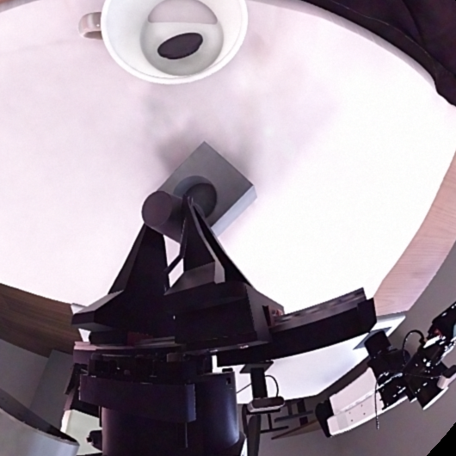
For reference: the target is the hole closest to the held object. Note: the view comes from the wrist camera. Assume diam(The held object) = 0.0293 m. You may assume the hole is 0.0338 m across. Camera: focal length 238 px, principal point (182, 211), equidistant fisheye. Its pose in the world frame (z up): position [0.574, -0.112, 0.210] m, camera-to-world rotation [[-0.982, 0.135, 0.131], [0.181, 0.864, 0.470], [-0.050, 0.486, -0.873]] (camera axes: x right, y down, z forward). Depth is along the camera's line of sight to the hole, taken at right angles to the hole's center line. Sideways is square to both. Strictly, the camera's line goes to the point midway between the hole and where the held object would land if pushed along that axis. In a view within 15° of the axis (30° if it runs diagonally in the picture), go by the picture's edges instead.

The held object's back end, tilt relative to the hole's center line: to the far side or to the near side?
Far side
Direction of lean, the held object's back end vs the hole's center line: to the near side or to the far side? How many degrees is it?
11° to the far side
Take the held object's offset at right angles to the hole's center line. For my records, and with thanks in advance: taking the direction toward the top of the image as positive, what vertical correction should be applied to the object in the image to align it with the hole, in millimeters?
+17.4 mm
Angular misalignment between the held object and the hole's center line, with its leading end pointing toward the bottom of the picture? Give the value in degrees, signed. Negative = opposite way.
3
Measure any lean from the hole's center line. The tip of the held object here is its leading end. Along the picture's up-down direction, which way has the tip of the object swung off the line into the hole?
Downward
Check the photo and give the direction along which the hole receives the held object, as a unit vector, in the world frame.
[-0.21, 0.62, -0.76]
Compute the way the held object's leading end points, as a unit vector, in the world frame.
[-0.34, 0.71, -0.62]
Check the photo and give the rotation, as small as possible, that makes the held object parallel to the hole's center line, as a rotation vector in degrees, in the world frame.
[-9, -7, -3]
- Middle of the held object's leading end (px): (185, 222)
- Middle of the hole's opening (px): (193, 198)
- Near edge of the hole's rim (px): (214, 207)
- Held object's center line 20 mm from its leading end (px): (169, 215)
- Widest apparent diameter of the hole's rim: 48 px
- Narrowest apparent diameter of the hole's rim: 44 px
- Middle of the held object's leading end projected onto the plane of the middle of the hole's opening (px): (188, 223)
